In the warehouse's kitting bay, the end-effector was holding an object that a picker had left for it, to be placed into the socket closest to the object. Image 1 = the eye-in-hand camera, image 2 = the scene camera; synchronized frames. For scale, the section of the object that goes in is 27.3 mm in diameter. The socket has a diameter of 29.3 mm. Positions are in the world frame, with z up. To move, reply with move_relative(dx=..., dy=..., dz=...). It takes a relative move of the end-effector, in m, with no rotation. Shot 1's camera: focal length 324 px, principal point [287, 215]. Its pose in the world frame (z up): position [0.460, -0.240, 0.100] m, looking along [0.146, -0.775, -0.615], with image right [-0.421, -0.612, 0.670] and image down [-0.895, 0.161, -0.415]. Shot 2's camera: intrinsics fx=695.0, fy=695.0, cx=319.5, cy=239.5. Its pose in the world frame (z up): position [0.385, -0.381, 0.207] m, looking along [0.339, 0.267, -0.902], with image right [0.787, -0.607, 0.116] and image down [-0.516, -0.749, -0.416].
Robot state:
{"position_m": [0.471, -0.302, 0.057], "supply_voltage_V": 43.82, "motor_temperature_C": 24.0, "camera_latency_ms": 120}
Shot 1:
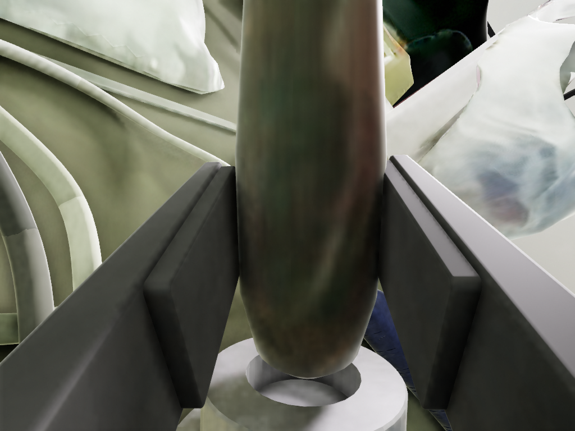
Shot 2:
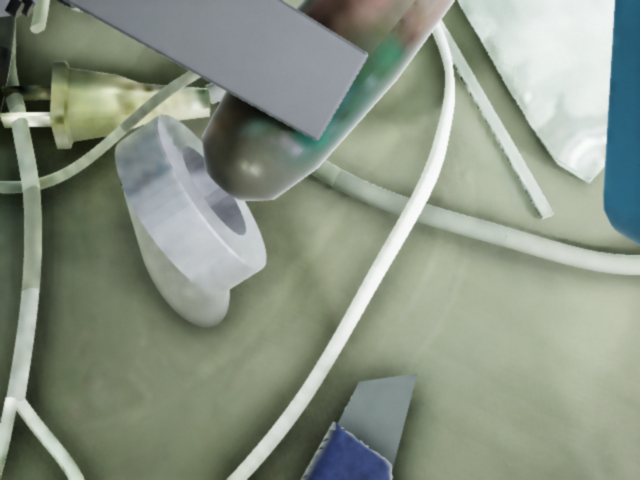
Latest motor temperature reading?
24.0 C
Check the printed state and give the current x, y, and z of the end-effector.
[0.471, -0.302, 0.057]
